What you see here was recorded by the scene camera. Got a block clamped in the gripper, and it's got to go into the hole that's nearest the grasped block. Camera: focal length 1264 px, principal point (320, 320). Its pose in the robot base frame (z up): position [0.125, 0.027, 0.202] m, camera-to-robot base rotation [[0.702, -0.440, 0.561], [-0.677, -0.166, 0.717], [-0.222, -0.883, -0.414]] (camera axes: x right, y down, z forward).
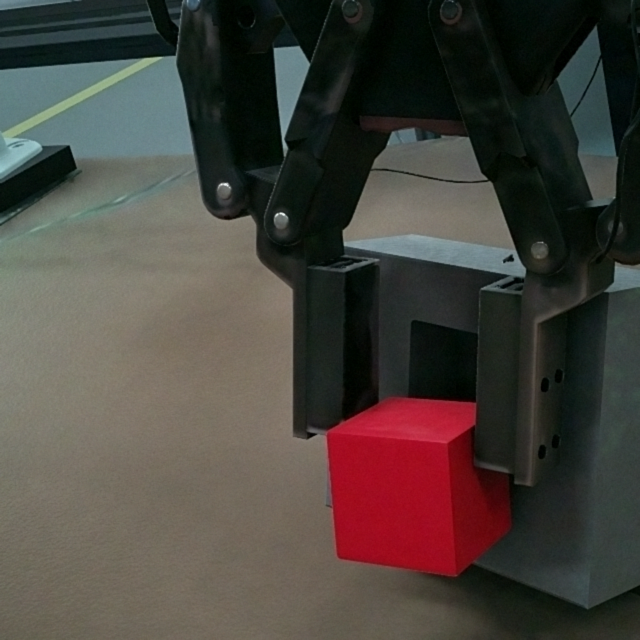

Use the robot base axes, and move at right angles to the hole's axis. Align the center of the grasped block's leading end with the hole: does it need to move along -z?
No
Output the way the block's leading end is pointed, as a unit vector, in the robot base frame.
[0.92, 0.28, -0.28]
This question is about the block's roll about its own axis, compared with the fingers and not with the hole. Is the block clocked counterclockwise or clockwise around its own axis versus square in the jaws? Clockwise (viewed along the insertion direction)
Counterclockwise
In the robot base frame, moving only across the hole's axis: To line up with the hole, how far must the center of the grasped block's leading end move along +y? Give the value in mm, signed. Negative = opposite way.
6.8
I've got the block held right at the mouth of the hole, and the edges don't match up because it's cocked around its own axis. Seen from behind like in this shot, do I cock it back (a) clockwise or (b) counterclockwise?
a
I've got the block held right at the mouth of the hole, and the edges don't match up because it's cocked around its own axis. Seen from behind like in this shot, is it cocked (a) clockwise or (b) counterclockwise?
b
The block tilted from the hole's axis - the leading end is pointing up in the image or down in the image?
Up
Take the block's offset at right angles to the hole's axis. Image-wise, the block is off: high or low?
Low
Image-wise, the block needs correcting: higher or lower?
Higher
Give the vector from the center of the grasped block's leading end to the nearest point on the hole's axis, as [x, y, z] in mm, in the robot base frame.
[5.0, 6.8, 14.4]
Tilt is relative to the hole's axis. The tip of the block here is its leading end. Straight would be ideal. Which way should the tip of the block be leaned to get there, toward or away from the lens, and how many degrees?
Toward the lens, 14°
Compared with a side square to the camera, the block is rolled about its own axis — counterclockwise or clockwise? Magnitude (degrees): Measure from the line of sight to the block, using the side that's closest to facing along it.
36 degrees clockwise
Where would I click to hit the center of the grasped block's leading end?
(450, 461)
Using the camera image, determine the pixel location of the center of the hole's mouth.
(457, 395)
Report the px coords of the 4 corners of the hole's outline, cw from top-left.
(410, 318), (514, 341), (507, 477), (406, 444)
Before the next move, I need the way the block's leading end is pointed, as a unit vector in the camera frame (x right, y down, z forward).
[0.52, -0.21, 0.83]
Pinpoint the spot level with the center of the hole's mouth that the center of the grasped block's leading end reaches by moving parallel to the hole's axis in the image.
(474, 454)
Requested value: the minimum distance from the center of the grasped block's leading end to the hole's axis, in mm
16.7
